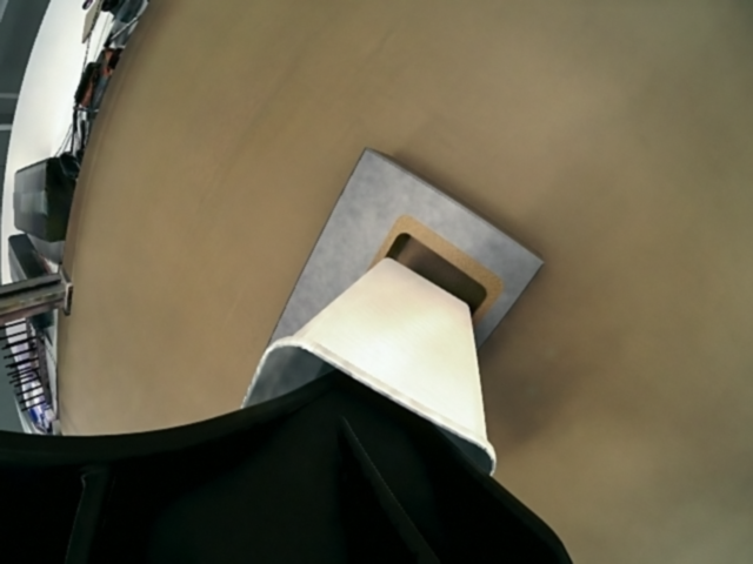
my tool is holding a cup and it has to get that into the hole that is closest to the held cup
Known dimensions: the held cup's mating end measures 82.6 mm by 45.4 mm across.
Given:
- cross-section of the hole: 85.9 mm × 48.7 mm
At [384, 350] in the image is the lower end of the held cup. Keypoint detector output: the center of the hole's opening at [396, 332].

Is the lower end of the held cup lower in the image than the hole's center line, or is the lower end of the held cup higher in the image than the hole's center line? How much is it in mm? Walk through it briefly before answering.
Leading end at [384, 350], hole at [396, 332]
Gap along the axis ≈ 7.6 mm
Pushed straight in, it lands at [390, 344]
Its miss has a component of 13.7 px down in the image
Scale that way ≈ 1.92 px/mm
Offset = 13.7 / 1.92 = 7.1 mm
Answer: lower, 7.1 mm
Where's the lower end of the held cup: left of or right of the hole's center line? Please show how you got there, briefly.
Leading end at [384, 350], hole at [396, 332]
Gap along the axis ≈ 7.6 mm
Pushed straight in, it lands at [390, 344]
Its miss has a component of 6.6 px left
Scale that way ≈ 1.94 px/mm
Offset = 6.6 / 1.94 = 3.4 mm
Answer: left
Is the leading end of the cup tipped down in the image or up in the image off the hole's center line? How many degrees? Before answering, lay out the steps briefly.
Leading end at [384, 350]
30 mm back along its center line: [369, 384]
If it were straight, that would be at [355, 376]
The difference has a component of 6.0 px down in the image
At about 2.19 px/mm, that's 6.0 / 2.19 = 2.7 mm
Its tail end leans asin(2.7 / 30) = 5° that way, so its leading end points up in the image
Answer: up, 5°
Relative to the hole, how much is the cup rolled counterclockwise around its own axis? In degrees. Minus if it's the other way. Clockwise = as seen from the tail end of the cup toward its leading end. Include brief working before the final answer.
Across its leading end, its midline runs from [344, 326] to [423, 373]
Matched to the hole, that would run from [344, 325] to [423, 373]
So it's rolled about 1° counterclockwise
Answer: 1
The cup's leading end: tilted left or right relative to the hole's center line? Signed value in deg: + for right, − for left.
-11
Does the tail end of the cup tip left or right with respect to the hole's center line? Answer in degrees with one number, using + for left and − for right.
-11
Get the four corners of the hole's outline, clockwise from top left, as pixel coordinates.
[401, 228], [490, 291], [392, 417], [322, 362]
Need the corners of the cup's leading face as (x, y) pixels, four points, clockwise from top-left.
[385, 253], [472, 306], [383, 425], [311, 383]
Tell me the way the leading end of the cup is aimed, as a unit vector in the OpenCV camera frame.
[0.22, -0.29, 0.93]
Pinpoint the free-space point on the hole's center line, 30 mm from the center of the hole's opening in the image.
[371, 354]
